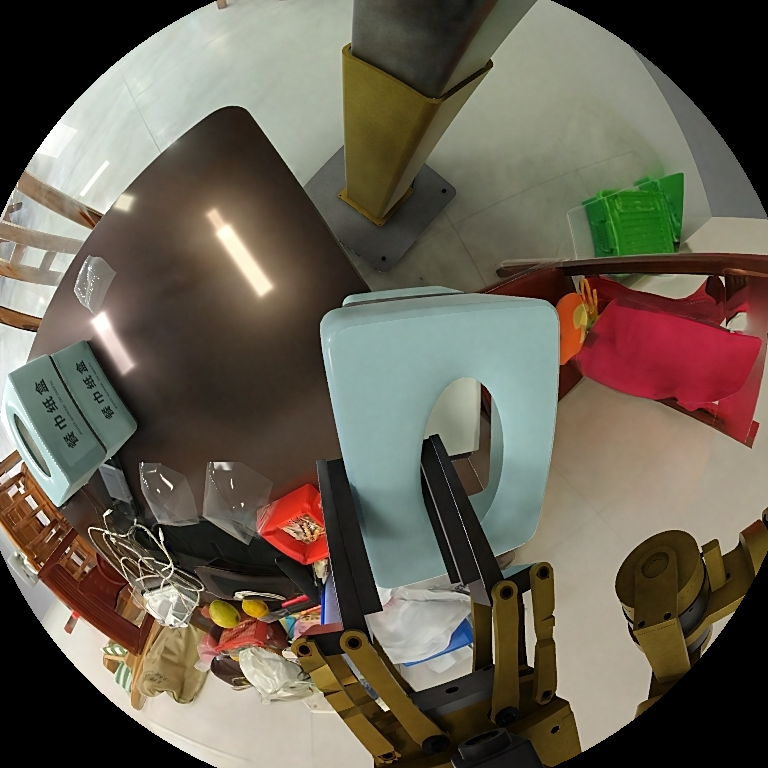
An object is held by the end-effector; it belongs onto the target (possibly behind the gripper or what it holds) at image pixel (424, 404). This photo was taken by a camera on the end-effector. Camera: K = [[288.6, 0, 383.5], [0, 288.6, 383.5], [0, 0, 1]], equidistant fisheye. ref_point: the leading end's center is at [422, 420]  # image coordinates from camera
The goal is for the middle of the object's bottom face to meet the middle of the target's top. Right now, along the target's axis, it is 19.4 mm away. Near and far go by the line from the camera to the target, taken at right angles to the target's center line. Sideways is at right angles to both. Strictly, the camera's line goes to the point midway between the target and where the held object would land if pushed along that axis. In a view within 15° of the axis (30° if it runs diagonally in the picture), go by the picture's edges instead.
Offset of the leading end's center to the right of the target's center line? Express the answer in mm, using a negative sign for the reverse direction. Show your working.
Leading end at [422, 420], target at [424, 404]
Gap along the axis ≈ 19.4 mm
Pushed straight on, it lands at [416, 408]
Its miss has a component of 8.8 px to the left
Scale that way ≈ 1.36 px/mm
Offset = 8.8 / 1.36 = 6.5 mm
=> -6.5
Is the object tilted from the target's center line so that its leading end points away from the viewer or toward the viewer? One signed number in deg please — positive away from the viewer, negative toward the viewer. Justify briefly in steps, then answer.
If it were straight, the object would be seen about 30° from end-on
It's seen about 29° from end-on
Its tail end leans 30 - 29 = 1° toward the viewer, so its leading end points away from the viewer
=> 1
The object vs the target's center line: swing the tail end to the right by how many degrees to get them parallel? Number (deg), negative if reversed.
-6
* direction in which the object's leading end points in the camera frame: [-0.19, -0.25, 0.95]
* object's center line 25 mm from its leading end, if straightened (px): [431, 438]
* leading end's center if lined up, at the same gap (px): [430, 416]
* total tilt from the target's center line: 6°
